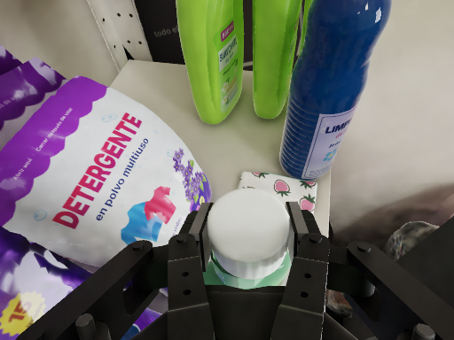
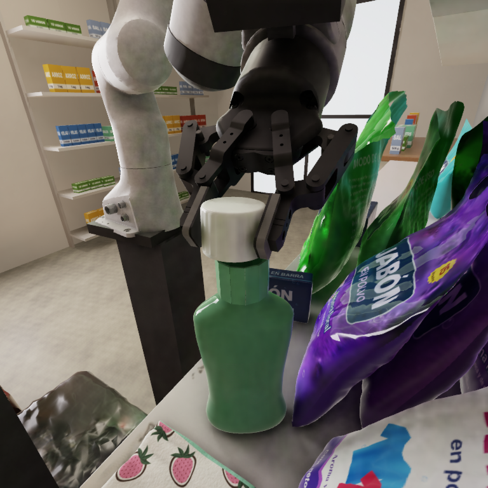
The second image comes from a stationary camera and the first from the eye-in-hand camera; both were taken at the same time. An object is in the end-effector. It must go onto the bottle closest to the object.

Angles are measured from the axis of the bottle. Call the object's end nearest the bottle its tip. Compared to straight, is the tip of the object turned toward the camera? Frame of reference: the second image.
Yes
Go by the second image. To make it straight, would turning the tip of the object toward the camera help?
No
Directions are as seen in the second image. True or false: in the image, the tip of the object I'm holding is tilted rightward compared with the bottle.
False
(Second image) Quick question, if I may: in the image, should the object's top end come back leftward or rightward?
It should come back 2.0° leftward.
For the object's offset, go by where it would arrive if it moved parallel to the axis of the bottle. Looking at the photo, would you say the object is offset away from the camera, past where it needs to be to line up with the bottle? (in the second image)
Yes
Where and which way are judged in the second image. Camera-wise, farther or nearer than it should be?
Farther
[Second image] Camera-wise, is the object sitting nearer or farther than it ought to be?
farther
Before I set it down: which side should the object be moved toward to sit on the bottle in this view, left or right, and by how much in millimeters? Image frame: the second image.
Right, 5.6 millimeters
